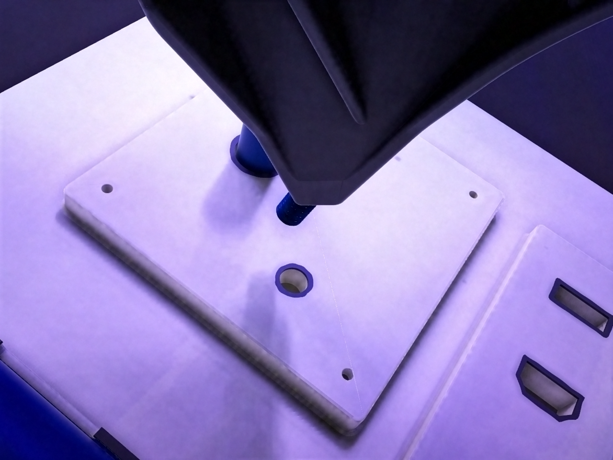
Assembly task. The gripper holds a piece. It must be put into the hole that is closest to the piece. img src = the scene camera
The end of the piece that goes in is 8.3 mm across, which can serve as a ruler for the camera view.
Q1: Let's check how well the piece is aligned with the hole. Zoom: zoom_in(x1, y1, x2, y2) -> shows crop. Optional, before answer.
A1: zoom_in(230, 160, 380, 310)
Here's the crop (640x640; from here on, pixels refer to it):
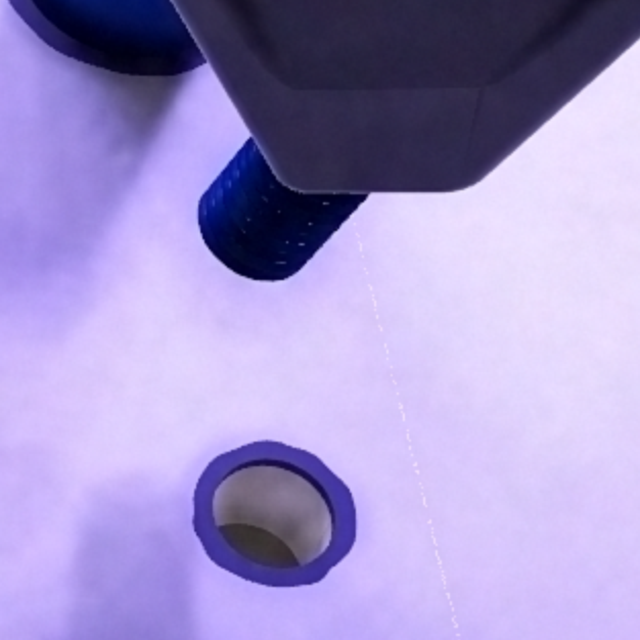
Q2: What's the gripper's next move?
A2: Swing the piece's top 12.6° to the left, pivoting on its leading end. Move the piece 8.9 mm to the right and 7.5 mm toward the viewer. Then guide it straight in.
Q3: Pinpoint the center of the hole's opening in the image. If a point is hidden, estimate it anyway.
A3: [274, 512]
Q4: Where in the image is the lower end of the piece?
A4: [253, 230]
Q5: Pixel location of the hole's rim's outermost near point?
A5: [253, 562]
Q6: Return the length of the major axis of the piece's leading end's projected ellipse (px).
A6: 124
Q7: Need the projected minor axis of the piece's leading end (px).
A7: 94
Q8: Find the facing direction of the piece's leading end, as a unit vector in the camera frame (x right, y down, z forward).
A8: [-0.45, 0.47, 0.76]
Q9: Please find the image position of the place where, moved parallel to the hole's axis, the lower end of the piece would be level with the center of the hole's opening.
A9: [193, 383]
